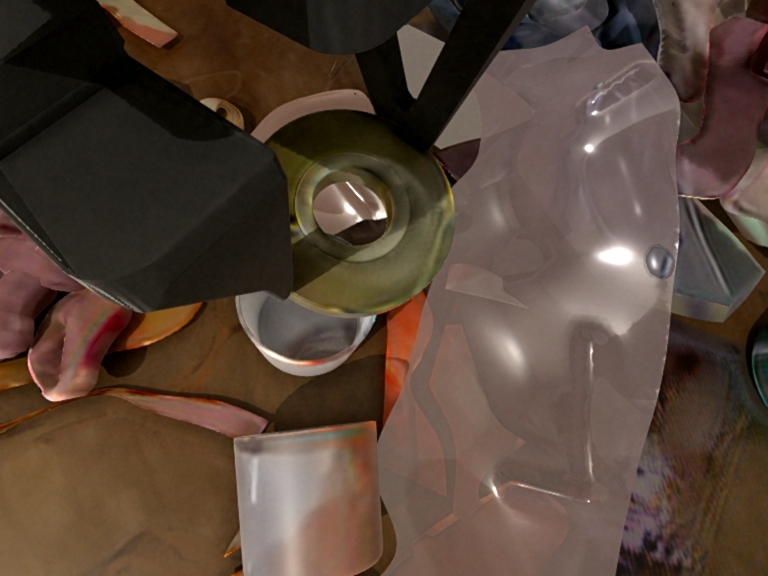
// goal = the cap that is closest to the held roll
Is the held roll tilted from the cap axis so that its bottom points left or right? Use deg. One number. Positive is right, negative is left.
-3.8

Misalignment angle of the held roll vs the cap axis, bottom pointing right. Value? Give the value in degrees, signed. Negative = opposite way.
-3.8

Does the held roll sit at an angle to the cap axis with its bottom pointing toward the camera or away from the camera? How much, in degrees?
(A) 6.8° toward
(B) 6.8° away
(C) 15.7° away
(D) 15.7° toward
B

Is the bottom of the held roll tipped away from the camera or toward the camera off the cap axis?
Away

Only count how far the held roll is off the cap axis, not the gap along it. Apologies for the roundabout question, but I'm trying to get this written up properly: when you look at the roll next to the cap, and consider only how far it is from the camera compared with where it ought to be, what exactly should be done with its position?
Move it closer to the camera

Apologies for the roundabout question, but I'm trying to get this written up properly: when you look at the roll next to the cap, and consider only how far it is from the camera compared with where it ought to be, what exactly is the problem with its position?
It's too far from the camera
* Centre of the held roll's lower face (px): (348, 218)
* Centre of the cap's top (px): (309, 293)
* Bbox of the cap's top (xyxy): [235, 230, 378, 363]
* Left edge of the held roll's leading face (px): (245, 200)
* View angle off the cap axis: 18.4°
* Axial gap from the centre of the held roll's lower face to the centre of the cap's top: 17.7 mm
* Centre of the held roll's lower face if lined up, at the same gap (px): (309, 273)
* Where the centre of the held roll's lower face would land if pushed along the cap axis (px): (343, 244)
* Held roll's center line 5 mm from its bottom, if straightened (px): (350, 210)
